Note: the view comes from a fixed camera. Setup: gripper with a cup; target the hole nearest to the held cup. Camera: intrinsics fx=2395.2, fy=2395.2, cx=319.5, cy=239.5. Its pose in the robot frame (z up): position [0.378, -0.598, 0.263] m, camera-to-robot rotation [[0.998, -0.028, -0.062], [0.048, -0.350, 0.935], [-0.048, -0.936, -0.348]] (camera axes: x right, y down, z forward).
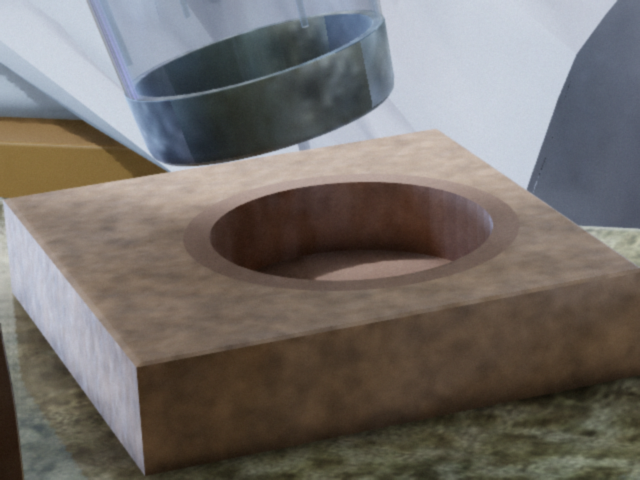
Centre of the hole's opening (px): (350, 228)
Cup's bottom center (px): (274, 124)
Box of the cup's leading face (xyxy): [154, 81, 394, 169]
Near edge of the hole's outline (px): (355, 280)
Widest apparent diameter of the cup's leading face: 249 px
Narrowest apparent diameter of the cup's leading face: 54 px
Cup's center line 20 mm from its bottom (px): (254, 56)
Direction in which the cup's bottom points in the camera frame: [0.27, 0.92, 0.27]
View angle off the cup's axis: 77.4°
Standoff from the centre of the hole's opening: 30.6 mm
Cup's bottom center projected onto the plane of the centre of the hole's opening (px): (280, 227)
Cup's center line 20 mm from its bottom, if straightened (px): (270, 55)
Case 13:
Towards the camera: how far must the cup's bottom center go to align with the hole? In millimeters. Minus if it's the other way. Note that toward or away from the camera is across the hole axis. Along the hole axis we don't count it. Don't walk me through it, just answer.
4.1
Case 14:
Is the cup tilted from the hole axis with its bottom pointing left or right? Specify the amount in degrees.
13.1° right
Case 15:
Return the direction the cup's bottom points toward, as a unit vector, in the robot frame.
[0.23, -0.06, -0.97]
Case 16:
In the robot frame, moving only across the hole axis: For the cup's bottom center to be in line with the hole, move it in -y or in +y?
-y
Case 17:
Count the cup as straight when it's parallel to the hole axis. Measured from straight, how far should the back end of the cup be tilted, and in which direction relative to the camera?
4.5°, toward the camera
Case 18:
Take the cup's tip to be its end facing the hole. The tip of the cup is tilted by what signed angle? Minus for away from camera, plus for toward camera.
+4.5°
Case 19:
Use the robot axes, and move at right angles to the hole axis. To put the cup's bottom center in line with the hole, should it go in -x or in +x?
+x
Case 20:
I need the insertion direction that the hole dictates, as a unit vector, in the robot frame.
[0.00, 0.00, -1.00]
